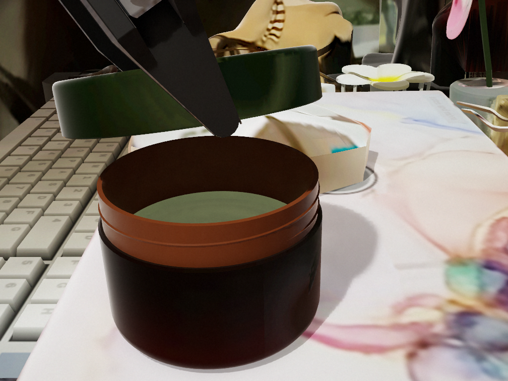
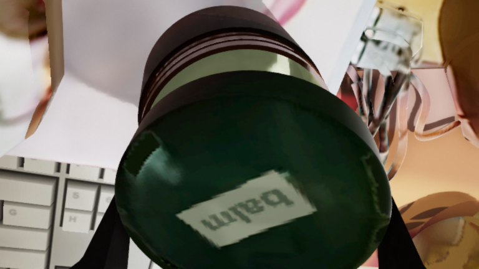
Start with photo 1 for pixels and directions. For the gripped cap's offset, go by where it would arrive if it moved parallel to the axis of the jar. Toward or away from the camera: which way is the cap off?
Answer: Toward the camera

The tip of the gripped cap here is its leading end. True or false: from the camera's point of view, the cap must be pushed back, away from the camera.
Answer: True

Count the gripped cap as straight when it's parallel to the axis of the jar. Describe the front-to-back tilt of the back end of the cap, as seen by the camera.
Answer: Leaning away from the camera

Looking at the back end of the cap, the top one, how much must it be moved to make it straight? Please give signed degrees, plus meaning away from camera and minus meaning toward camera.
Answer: -13°

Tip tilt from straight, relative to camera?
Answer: 13° toward the camera.

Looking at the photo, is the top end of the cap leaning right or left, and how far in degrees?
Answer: Left, 5°

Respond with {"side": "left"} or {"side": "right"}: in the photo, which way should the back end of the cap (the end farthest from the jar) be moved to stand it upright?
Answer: {"side": "right"}

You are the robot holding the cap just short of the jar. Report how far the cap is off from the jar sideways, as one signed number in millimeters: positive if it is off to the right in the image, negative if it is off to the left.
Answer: -3.3 mm
